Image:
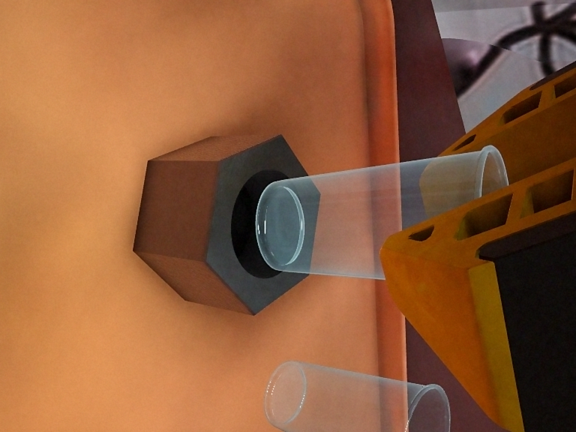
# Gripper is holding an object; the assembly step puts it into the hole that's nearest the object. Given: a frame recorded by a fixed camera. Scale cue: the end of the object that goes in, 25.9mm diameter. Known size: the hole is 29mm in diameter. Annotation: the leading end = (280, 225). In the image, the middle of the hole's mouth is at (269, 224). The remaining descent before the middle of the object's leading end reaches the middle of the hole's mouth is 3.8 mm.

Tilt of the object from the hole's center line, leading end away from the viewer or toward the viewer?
Toward

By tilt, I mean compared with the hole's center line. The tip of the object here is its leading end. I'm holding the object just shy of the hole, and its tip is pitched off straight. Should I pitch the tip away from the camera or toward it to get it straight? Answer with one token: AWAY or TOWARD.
AWAY

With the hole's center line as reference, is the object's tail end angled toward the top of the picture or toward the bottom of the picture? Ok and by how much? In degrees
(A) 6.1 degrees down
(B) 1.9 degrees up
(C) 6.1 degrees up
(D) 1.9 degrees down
C

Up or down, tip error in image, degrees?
Down 6.1°

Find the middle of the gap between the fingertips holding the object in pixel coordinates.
(406, 228)

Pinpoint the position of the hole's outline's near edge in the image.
(231, 220)

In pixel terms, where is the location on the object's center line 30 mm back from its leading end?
(388, 222)

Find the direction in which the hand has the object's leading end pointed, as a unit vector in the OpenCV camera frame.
[-0.86, 0.04, 0.51]

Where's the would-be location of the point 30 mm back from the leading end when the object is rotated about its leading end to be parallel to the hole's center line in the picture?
(380, 235)
